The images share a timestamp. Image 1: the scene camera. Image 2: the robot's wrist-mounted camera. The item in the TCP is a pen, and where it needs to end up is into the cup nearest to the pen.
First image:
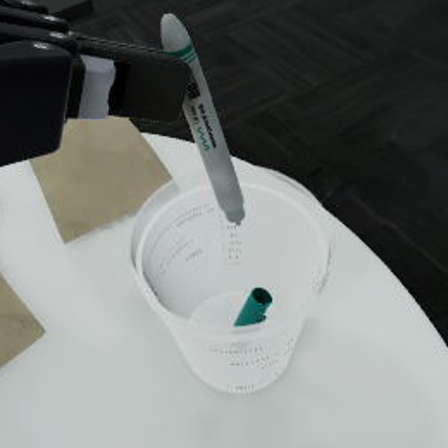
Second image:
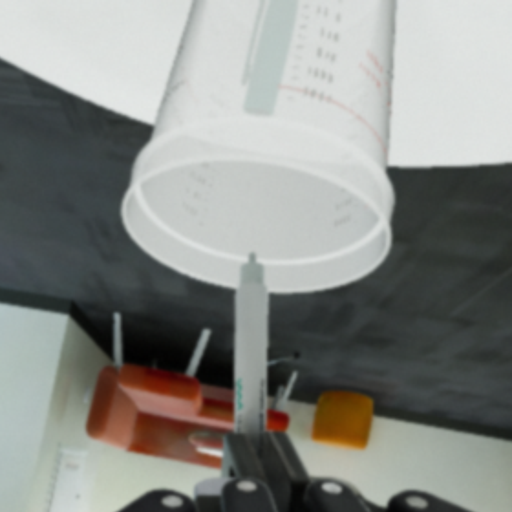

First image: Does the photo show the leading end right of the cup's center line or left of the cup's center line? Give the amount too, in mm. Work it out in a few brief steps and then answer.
Leading end at (238, 224), cup at (227, 234)
Gap along the axis ≈ 0.5 mm
Pushed straight in, it lands at (239, 225)
Its miss has a component of 12.2 px right
Scale that way ≈ 2.16 px/mm
Offset = 12.2 / 2.16 = 5.6 mm
=> right, 5.6 mm
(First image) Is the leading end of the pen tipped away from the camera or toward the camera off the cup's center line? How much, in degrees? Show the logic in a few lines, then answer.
Leading end at (238, 224)
50 mm back along its center line: (210, 142)
If it were straight, that would be at (234, 144)
The difference has a component of 5.9 px away from the camera
At about 1.68 px/mm, that's 5.9 / 1.68 = 3.5 mm
Its back end leans asin(3.5 / 50) = 4° that way, so its leading end points toward the camera
=> toward, 4 degrees
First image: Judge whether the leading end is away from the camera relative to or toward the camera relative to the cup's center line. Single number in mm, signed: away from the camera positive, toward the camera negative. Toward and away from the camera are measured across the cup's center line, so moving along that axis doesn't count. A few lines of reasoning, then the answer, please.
The first image: leading end at (238, 224), cup at (227, 234)
The second image: leading end at (252, 252), cup at (250, 241)
Let g be the gap along the axis, d the offset away from the first image's camera, and s the offset to the right in the first image
s ≈ 5.6 mm
In the first image it looks 4.0 mm out along the axis: 0.61 g + 0.79 d - 0.02 s = 4.0
In the second image it looks 3.6 mm out along the axis: 0.9 g + 0.21 d + 0.38 s = 3.6
Solving: g = 0.5 mm, d = 4.8 mm
=> 4.8
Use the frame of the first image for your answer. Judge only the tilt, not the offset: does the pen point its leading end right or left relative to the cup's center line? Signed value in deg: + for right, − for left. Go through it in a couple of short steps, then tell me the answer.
Leading end at (238, 224)
50 mm back along its center line: (210, 142)
If it were straight, that would be at (234, 144)
The difference has a component of 23.5 px left
At about 2.55 px/mm, that's 23.5 / 2.55 = 9.2 mm
Its back end leans asin(9.2 / 50) = 11° that way, so its leading end points right
=> 11
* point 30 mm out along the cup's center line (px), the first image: (223, 190)
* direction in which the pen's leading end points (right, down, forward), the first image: [0.32, 0.70, 0.64]
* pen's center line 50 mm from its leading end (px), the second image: (250, 380)
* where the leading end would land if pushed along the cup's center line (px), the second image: (252, 251)
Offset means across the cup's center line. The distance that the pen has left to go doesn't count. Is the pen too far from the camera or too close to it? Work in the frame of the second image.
Too far from the camera, by 7.2 mm.
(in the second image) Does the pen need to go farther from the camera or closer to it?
Closer to the camera, by 7.2 mm.
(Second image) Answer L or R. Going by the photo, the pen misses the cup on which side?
R
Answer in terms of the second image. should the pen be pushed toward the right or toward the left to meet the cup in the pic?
toward the left
